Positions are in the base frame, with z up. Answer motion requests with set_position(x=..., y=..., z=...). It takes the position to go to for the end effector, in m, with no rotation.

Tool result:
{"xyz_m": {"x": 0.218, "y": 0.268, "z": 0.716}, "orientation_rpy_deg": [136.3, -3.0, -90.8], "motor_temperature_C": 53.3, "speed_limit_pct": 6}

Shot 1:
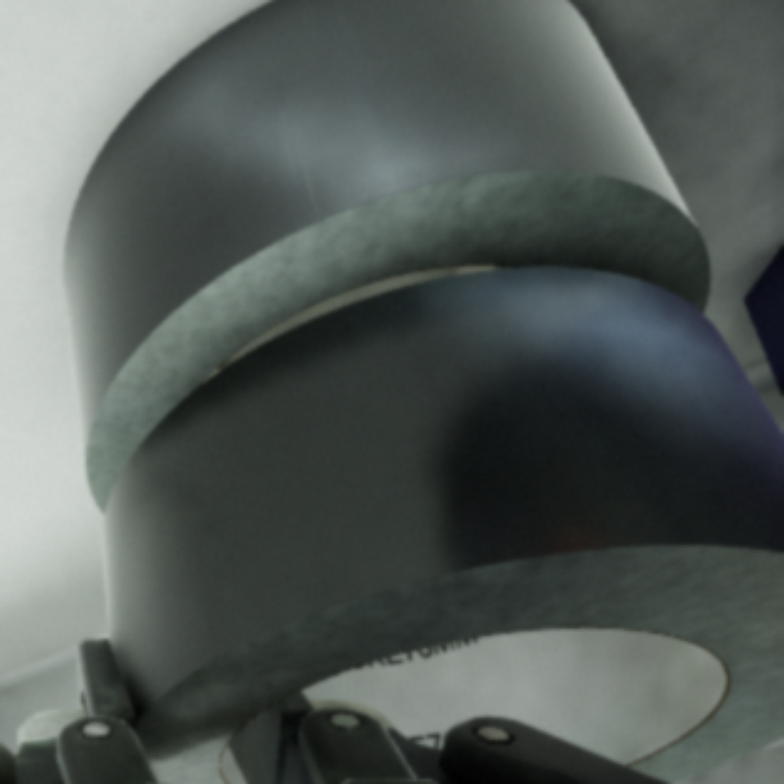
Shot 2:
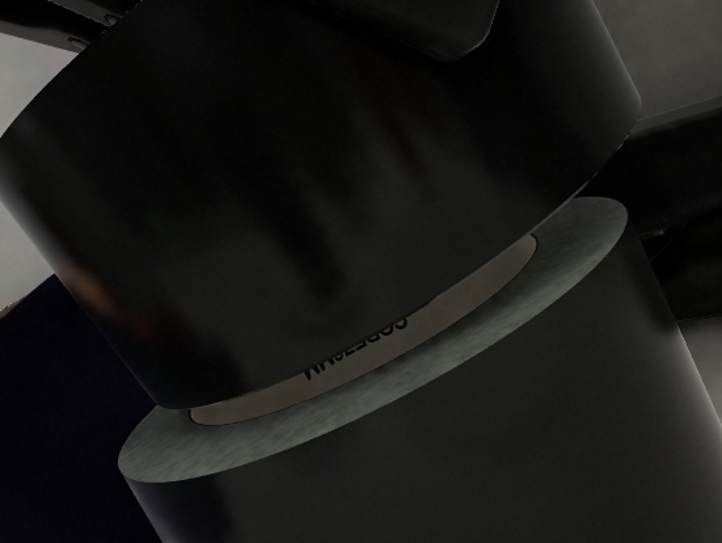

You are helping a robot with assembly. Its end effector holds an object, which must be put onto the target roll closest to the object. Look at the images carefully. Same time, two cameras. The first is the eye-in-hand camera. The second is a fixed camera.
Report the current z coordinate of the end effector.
0.716 m
